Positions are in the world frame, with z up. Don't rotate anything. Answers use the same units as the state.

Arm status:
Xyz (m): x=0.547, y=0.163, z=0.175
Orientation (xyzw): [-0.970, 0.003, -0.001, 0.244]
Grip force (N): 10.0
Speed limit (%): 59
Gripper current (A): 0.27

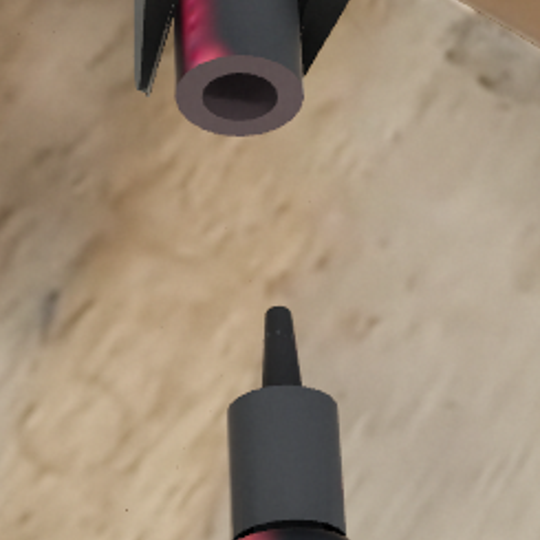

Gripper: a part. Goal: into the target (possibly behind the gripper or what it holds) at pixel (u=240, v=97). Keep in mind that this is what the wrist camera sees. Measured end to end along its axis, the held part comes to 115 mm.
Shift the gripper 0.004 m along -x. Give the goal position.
x=0.543, y=0.163, z=0.175
